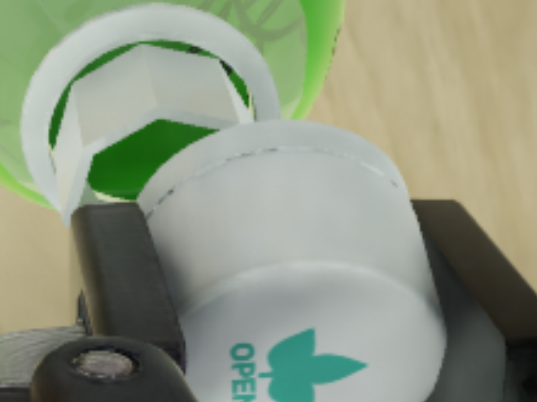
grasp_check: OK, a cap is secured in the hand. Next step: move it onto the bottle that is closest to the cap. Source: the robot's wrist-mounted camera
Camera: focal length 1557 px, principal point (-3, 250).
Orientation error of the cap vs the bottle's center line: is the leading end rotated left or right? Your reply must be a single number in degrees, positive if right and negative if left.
+5
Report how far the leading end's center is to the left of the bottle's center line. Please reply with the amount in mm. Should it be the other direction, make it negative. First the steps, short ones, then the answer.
Leading end at (267, 224), bottle at (169, 203)
Gap along the axis ≈ 10.5 mm
Pushed straight on, it lands at (251, 177)
Its miss has a component of 86.0 px right
Scale that way ≈ 8.93 px/mm
Offset = 86.0 / 8.93 = 9.6 mm
=> -9.6
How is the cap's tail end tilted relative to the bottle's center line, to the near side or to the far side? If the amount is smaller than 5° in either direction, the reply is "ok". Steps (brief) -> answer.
If it were straight, the cap would be seen about 32° from end-on
It's seen about 45° from end-on
Its tail end leans 45 - 32 = 13° to the far side, so its leading end points to the near side
=> Far side
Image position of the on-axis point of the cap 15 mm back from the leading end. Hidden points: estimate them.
(287, 328)
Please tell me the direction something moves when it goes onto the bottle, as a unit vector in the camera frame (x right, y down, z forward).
[-0.03, -0.52, 0.86]
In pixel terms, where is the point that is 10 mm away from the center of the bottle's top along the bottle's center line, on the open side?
(180, 248)
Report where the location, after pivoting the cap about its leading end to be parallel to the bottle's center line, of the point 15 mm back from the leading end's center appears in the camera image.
(294, 300)
